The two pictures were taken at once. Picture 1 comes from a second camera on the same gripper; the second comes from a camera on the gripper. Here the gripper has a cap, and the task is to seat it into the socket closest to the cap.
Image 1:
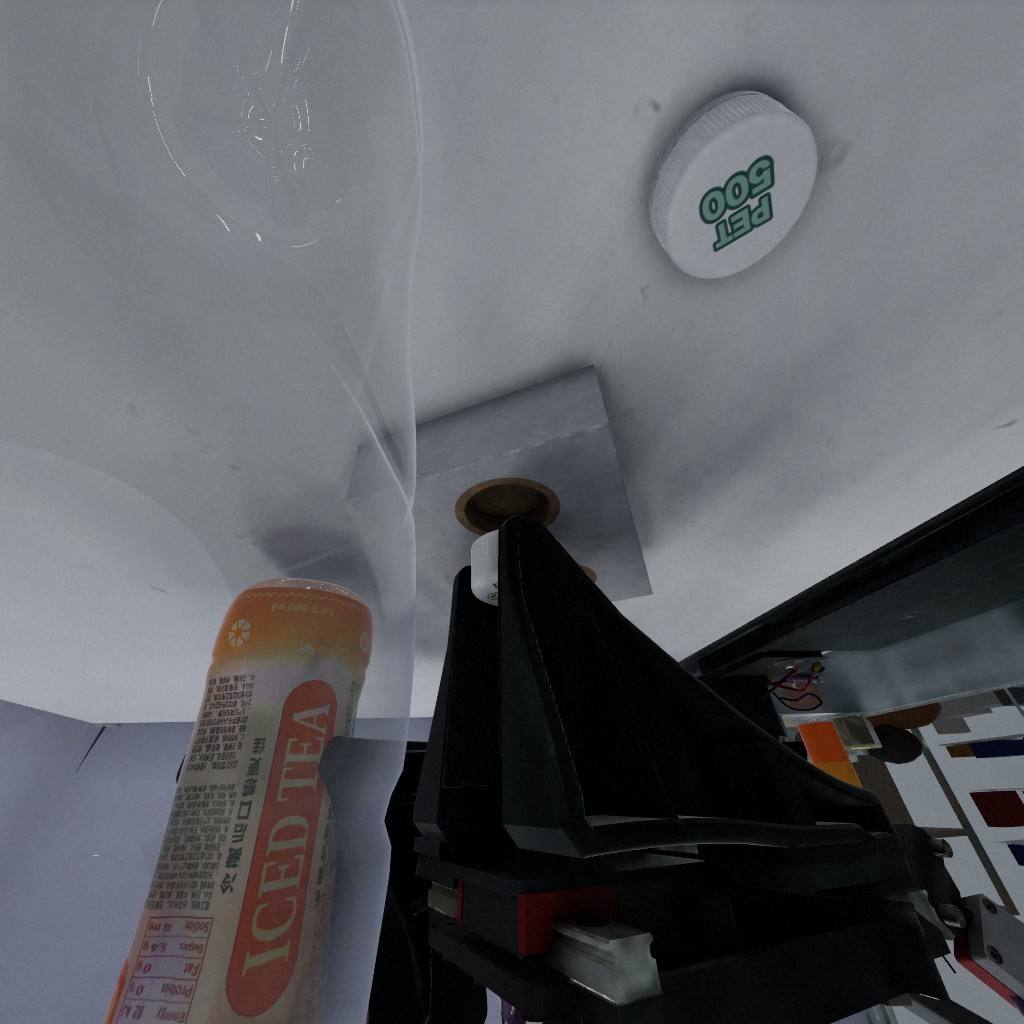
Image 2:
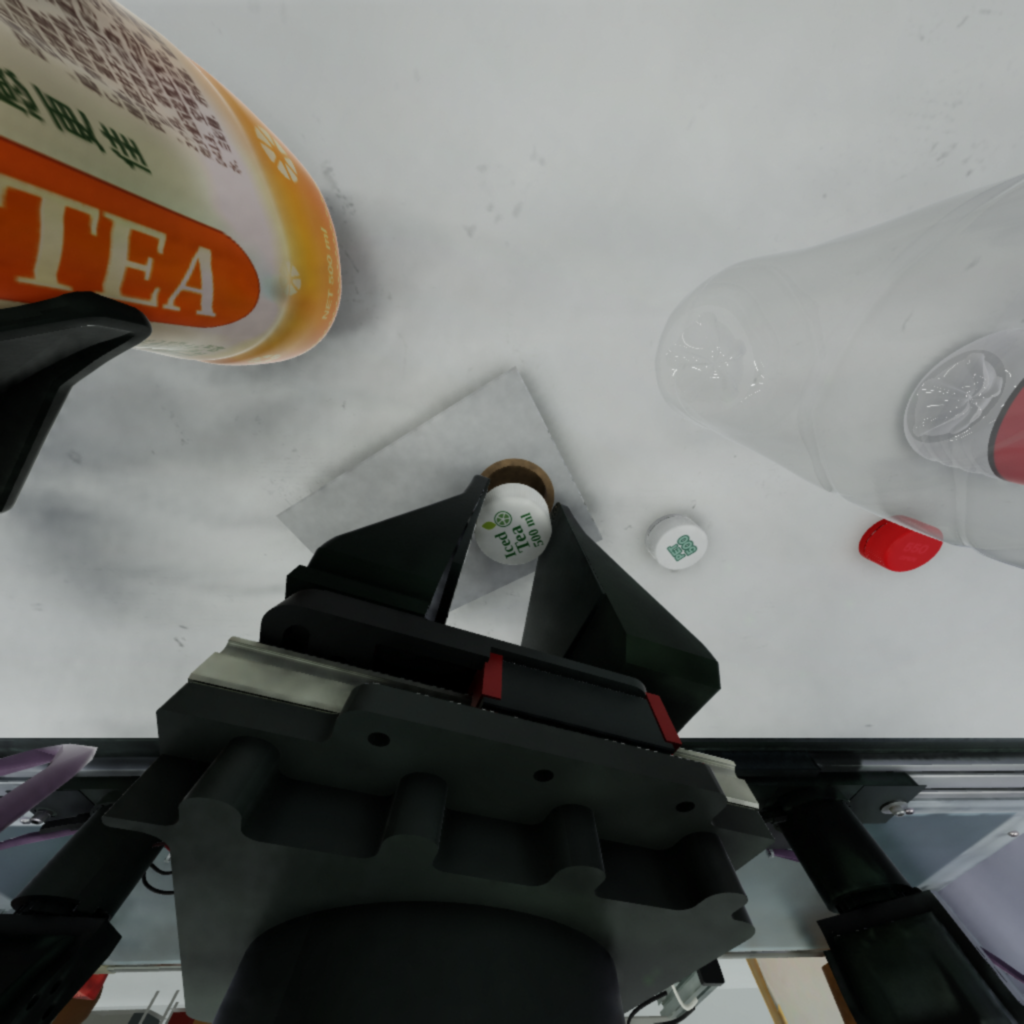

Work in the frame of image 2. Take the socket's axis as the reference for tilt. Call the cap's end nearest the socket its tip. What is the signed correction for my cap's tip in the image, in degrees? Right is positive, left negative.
-2°

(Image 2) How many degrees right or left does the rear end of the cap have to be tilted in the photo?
2° right.

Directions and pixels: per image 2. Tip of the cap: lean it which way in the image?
Left

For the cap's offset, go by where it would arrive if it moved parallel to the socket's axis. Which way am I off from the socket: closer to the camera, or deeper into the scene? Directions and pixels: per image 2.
Deeper into the scene.

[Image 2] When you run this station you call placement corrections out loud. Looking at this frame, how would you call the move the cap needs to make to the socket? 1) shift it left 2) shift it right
2

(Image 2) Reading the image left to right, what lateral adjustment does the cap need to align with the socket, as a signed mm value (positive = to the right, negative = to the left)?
+0.7 mm

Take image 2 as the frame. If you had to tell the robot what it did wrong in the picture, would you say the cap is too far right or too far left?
I'd say it's too far left.
